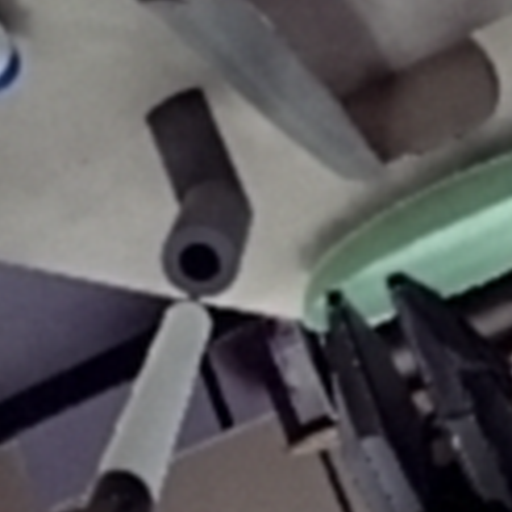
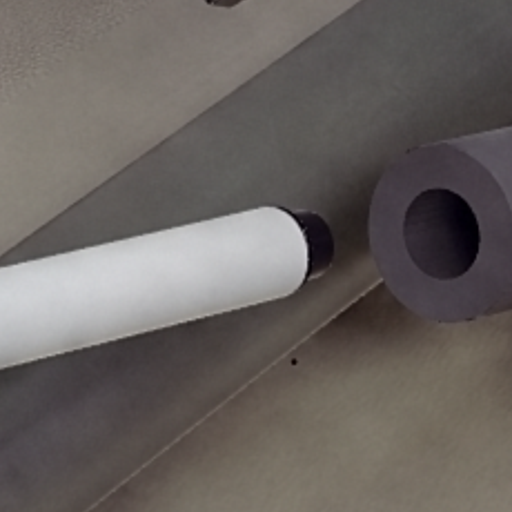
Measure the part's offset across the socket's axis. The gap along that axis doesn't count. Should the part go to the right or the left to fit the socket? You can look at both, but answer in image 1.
It should go to the left.
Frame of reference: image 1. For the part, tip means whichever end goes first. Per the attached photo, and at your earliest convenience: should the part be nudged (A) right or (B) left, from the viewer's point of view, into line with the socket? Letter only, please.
B
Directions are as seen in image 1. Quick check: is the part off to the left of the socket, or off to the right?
It's off to the right.
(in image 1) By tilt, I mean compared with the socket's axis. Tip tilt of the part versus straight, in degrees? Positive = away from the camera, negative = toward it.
+6°
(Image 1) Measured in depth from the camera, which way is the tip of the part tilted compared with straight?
Away from the camera
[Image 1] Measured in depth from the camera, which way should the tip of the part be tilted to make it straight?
Toward the camera
